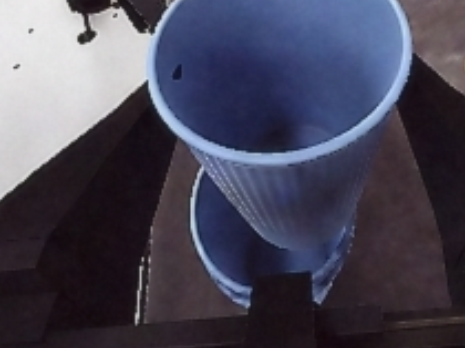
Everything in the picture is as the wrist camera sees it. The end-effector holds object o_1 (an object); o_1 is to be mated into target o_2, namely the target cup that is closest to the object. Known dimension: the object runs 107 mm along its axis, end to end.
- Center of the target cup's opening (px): (274, 190)
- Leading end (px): (300, 180)
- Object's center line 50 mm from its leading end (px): (292, 124)
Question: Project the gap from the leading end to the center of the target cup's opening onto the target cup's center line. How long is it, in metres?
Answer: Hard to tell at this size: probably 0.0010 to 0.0260 m. A closer look would settle it.
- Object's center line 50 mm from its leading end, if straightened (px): (294, 125)
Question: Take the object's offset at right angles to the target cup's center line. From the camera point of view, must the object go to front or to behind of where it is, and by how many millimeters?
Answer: To behind, 4.2 mm
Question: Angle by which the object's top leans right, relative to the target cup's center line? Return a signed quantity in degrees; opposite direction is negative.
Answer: -1
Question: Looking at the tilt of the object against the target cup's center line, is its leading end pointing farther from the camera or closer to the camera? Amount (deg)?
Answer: 0 degrees
